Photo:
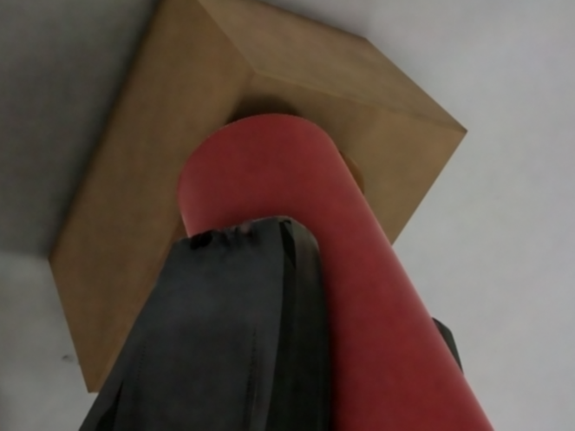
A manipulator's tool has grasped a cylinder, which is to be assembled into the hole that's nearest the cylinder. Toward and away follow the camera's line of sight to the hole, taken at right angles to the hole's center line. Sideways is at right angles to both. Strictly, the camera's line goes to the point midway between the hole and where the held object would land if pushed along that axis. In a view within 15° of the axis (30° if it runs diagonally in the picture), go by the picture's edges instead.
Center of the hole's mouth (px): x=294, y=212
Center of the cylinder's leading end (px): x=259, y=181
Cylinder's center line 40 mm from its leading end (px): x=336, y=375
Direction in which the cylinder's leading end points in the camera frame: [-0.26, -0.65, 0.72]
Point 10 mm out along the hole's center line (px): x=318, y=246
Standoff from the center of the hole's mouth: 4.0 mm
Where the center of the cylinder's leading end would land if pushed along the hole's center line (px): x=250, y=167
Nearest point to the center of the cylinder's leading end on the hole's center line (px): x=303, y=225
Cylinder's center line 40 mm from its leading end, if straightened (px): x=376, y=354
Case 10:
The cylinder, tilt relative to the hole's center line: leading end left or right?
Right
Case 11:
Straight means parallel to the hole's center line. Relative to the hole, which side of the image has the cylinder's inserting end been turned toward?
Right
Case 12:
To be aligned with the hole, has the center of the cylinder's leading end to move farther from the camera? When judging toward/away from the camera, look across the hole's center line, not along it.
Yes
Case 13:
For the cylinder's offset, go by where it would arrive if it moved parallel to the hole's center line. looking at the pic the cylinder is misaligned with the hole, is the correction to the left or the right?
to the right
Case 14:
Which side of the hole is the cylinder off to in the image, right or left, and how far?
Left, 2.0 mm
